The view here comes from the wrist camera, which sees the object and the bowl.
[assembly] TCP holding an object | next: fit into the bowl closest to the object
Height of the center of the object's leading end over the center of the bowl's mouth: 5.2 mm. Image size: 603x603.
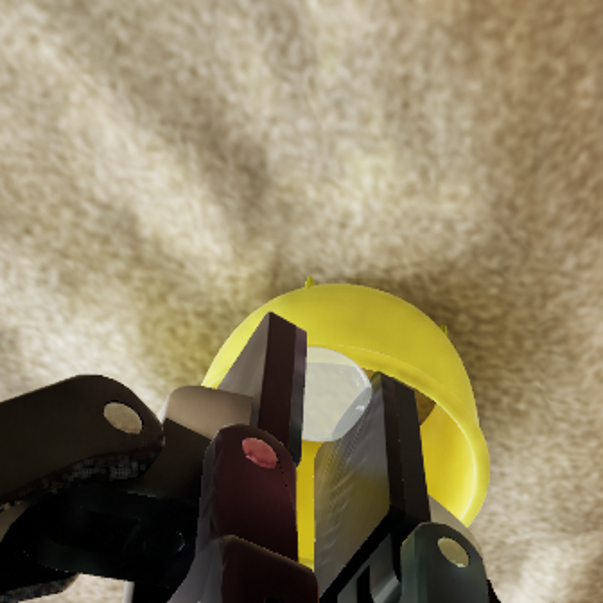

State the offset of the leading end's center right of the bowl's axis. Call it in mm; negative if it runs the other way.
-4.6

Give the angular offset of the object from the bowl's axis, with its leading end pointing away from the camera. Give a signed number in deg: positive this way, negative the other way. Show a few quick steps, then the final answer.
If it were straight, the object would be seen about 42° from end-on
It's seen about 41° from end-on
Its back end leans 42 - 41 = 1° toward the camera, so its leading end points away from the camera
Answer: 1

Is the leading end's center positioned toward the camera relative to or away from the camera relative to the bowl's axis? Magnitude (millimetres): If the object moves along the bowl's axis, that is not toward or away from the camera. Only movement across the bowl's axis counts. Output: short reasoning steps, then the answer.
Leading end at (317,383), bowl at (329,474)
Gap along the axis ≈ 5.2 mm
Pushed straight in, it lands at (321,363)
Its miss has a component of 108.2 px toward the camera
Scale that way ≈ 4.01 px/mm
Offset = 108.2 / 4.01 = 27.0 mm
Answer: toward, 27.0 mm

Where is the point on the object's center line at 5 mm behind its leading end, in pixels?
(314,402)

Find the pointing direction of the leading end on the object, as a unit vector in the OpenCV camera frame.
[0.12, -0.67, 0.73]

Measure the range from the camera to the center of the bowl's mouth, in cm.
20.9 cm

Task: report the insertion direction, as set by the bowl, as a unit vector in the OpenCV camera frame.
[0.12, -0.68, 0.72]

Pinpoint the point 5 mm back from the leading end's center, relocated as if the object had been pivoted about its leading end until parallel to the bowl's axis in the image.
(314,403)

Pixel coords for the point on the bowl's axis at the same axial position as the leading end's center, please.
(326,494)

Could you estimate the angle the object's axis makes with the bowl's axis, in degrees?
1 deg
